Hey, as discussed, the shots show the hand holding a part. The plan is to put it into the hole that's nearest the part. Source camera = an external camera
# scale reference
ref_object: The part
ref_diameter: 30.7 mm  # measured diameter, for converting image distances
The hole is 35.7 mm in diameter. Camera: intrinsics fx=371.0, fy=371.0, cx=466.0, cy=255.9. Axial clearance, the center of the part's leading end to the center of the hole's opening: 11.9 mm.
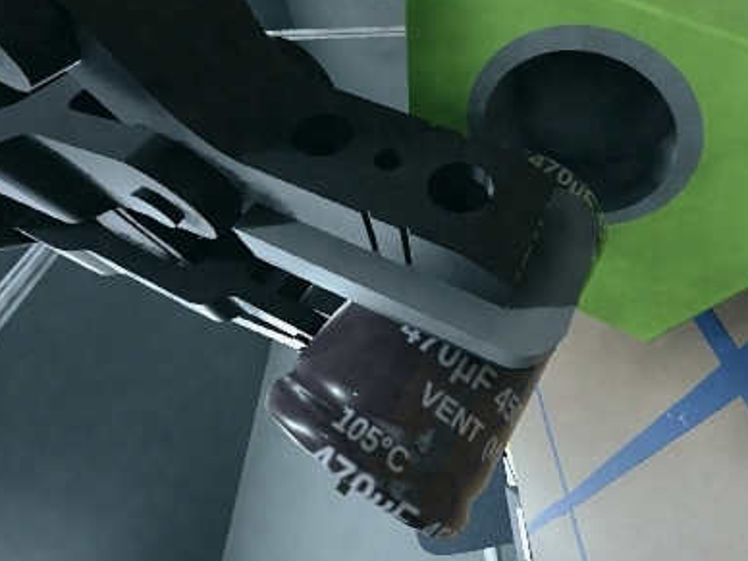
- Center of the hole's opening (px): [569, 147]
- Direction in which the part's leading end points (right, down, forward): [0.53, -0.72, 0.45]
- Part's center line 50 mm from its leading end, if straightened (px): [395, 491]
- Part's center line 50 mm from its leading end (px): [358, 466]
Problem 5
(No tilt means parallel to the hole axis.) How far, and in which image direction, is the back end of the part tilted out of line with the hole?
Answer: 7° to the left
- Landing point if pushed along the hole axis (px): [549, 171]
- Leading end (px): [529, 212]
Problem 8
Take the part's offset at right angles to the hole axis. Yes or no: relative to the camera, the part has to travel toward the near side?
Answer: Yes
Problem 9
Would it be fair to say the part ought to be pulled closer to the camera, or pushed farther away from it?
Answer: pulled
